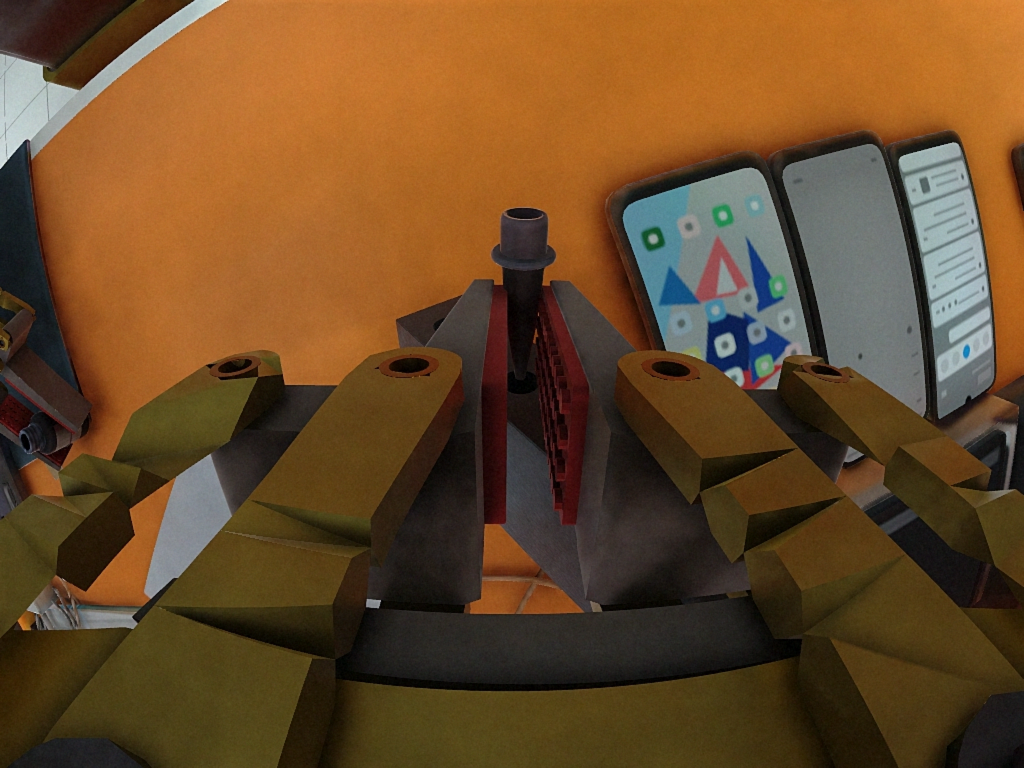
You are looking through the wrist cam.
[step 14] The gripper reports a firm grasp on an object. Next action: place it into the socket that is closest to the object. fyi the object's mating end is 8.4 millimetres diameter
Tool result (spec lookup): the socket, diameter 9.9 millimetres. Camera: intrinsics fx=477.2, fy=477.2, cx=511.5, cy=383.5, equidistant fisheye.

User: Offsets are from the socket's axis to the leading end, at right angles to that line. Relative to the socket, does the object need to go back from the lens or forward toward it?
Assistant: Back from the lens, 5 mm.
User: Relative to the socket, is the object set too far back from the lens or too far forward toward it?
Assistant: Too far forward toward the lens, 5 mm.
